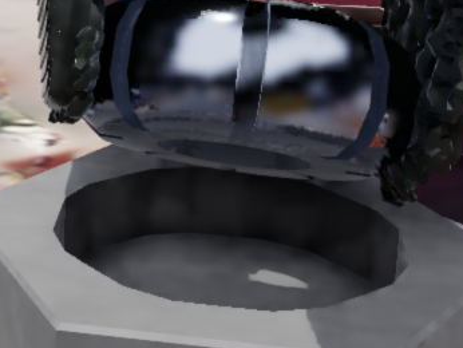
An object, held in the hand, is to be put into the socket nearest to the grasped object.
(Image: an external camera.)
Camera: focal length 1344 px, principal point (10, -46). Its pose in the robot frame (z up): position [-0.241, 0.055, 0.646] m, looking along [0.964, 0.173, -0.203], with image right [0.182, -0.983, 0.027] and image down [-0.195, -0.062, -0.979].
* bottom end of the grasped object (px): (233, 155)
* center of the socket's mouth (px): (227, 229)
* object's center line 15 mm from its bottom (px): (249, 29)
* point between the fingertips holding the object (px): (240, 148)
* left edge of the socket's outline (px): (53, 213)
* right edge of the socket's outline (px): (409, 247)
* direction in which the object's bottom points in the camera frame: [-0.16, 0.96, -0.25]
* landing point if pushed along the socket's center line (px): (228, 229)
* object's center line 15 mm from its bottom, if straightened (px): (241, 30)
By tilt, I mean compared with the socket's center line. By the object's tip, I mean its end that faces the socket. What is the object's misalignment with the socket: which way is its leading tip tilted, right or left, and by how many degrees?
Left, 3 degrees
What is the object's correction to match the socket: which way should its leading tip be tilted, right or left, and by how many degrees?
Right, 3 degrees
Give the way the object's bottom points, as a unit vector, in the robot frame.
[-0.45, 0.06, -0.89]
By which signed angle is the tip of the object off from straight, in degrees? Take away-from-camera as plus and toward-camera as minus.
-27°
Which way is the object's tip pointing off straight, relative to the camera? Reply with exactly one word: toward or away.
toward
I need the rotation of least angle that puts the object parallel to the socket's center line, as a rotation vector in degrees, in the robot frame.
[-4, -27, 0]
